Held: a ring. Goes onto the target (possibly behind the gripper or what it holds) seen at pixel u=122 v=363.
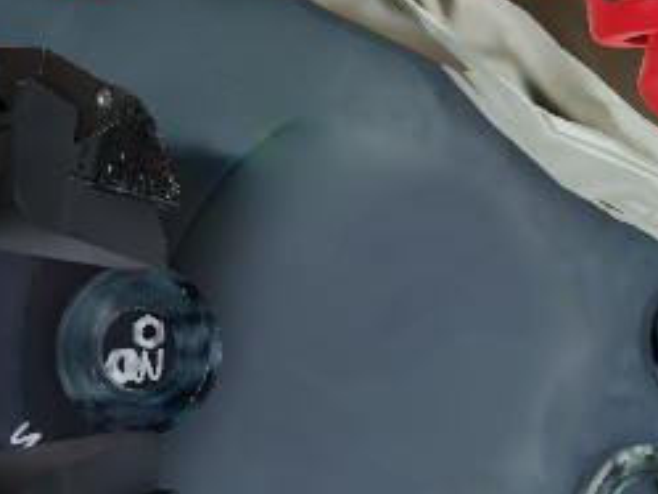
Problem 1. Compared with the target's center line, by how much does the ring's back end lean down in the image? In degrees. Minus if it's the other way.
0
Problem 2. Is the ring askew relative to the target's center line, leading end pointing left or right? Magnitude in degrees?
right, 4°
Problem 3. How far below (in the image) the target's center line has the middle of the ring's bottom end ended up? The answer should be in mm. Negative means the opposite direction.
-4.0
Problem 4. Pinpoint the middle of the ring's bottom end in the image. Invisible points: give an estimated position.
(140, 349)
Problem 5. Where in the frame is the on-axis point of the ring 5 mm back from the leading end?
(136, 349)
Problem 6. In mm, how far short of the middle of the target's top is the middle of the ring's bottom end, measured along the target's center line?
Hard to tell from nearly end-on: about 0 to 8 mm. A side view would settle it.
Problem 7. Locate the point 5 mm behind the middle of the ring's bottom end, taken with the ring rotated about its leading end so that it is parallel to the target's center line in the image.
(137, 349)
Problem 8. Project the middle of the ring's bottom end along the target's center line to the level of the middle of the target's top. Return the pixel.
(141, 350)
